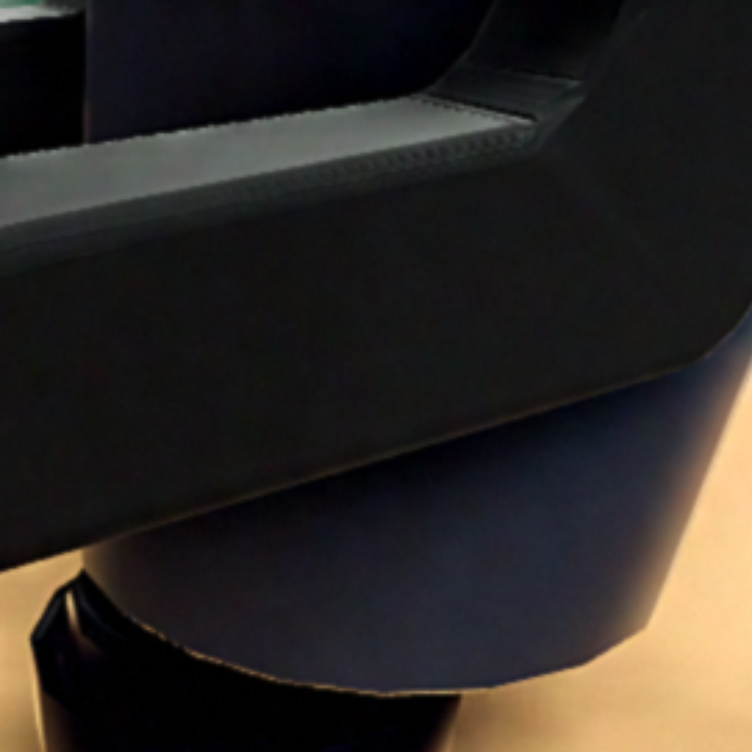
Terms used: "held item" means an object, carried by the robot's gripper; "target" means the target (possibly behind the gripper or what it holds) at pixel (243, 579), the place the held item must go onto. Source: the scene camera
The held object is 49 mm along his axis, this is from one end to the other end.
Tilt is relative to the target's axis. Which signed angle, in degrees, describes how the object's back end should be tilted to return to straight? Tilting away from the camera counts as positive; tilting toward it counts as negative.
-2.4°

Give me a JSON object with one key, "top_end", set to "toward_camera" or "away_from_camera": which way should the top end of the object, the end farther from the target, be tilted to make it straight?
{"top_end": "toward_camera"}

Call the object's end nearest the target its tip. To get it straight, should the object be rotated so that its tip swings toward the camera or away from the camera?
Away from the camera

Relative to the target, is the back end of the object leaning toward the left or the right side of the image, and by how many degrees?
Toward the right side, 3.2 degrees

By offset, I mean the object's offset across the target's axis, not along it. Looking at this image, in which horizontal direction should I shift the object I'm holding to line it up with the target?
To the left.
